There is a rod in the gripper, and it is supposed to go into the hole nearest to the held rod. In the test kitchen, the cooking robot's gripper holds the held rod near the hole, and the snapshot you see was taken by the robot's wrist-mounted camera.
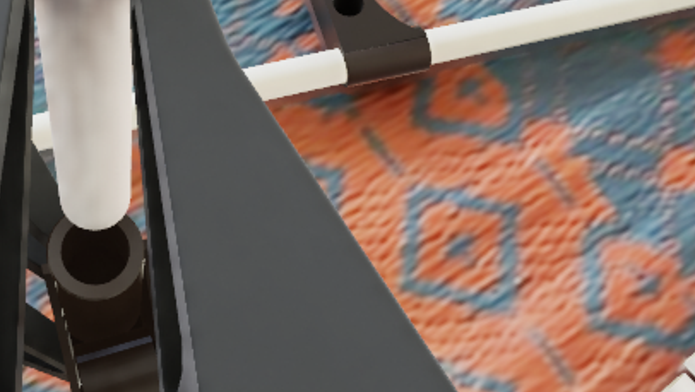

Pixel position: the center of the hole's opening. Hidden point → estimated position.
(95, 250)
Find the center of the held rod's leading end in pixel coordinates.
(95, 195)
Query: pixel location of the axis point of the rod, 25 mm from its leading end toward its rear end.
(92, 145)
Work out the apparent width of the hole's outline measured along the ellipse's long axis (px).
69
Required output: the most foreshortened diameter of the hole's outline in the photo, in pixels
67
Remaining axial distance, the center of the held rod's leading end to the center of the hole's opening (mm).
13 mm
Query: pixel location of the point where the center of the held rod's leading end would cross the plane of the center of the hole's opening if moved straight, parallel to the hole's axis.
(96, 219)
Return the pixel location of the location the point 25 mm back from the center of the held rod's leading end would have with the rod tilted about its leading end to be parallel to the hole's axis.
(91, 143)
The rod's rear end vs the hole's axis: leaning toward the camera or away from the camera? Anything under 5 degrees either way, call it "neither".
neither
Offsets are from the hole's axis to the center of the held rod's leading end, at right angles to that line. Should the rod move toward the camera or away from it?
toward
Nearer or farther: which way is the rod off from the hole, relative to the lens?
Farther
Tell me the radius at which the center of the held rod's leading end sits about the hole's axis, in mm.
6
